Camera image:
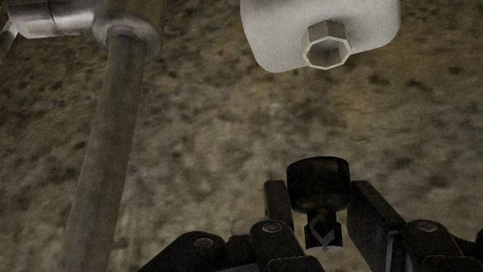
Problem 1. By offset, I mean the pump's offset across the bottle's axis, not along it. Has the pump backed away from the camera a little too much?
Yes

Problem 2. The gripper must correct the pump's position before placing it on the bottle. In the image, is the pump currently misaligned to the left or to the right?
To the left

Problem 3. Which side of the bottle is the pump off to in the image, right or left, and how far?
Left, 9.1 mm

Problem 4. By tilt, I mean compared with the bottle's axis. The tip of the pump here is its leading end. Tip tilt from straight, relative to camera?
11.0° toward the camera.
